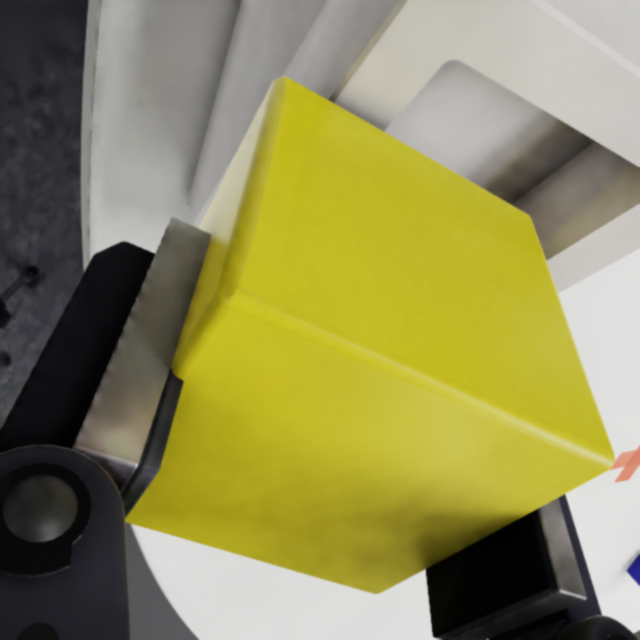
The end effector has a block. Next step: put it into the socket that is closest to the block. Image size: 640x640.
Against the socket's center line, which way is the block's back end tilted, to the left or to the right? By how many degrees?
Right, 2 degrees
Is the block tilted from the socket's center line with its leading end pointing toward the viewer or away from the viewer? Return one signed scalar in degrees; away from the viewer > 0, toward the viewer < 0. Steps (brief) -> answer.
If it were straight, the block would be seen about 54° from end-on
It's seen about 38° from end-on
Its back end leans 54 - 38 = 16° toward the viewer, so its leading end points away from the viewer
Answer: 16
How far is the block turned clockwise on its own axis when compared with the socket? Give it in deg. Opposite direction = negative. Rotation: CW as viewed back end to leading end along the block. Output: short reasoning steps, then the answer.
Across its leading end, its midline runs from (214, 195) to (443, 304)
Matched to the socket, that would run from (214, 193) to (442, 305)
So it's rolled about 1° anticlockwise
Answer: -1
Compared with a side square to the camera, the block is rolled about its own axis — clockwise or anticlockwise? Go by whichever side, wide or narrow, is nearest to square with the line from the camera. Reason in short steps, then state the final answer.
Across its leading end, its midline runs from (214, 195) to (443, 304)
Square to the camera, that would run from (205, 249) to (470, 257)
So it's rolled about 29° clockwise
Answer: Clockwise
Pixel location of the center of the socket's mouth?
(463, 215)
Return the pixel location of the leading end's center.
(337, 253)
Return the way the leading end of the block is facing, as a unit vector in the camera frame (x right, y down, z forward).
[0.04, -0.71, 0.71]
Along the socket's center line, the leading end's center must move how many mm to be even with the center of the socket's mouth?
9.5 mm
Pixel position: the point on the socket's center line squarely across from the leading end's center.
(468, 255)
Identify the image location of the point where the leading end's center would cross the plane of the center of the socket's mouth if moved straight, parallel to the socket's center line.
(337, 214)
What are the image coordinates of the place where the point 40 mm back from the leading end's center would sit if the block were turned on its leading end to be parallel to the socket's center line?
(333, 466)
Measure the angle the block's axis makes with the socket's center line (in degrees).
15 degrees
